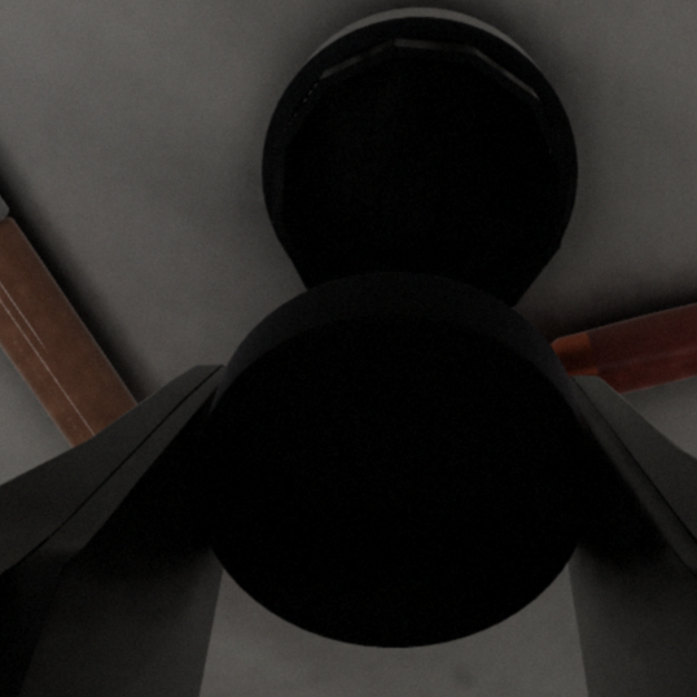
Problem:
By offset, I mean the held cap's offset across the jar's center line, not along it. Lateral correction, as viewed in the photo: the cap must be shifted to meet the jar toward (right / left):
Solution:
Right

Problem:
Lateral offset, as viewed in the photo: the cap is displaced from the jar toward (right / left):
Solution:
Left

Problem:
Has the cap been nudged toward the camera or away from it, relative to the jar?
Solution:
Away from it

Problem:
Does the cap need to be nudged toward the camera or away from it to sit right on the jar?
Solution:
Toward it

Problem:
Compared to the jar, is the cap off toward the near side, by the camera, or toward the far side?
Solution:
Toward the far side, 27.8 mm.

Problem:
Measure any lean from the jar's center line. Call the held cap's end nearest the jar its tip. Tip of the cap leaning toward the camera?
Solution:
Yes

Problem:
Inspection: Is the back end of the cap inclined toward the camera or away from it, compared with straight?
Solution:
The back end is inclined 6° away from the camera.

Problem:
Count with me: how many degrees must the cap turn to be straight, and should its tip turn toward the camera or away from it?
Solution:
6 degrees, away from the camera.
